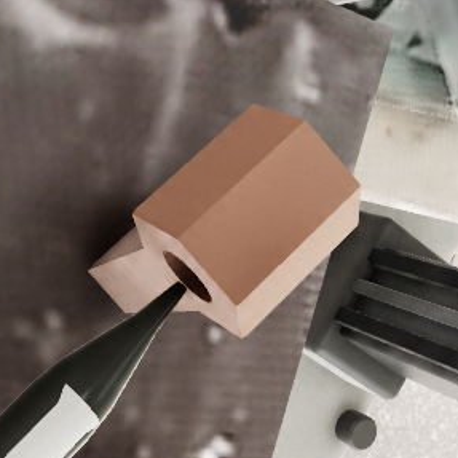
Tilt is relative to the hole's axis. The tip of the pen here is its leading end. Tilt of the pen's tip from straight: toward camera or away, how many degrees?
Away, 5°
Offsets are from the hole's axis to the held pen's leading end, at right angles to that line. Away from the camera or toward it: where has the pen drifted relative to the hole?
Away from it
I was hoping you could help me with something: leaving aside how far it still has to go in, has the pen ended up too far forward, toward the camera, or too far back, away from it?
back
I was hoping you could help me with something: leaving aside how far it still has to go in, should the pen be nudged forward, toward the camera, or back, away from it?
forward
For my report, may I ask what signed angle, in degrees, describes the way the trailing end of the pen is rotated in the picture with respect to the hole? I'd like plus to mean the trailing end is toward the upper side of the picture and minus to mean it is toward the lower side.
-2°
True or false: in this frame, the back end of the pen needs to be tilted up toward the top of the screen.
True
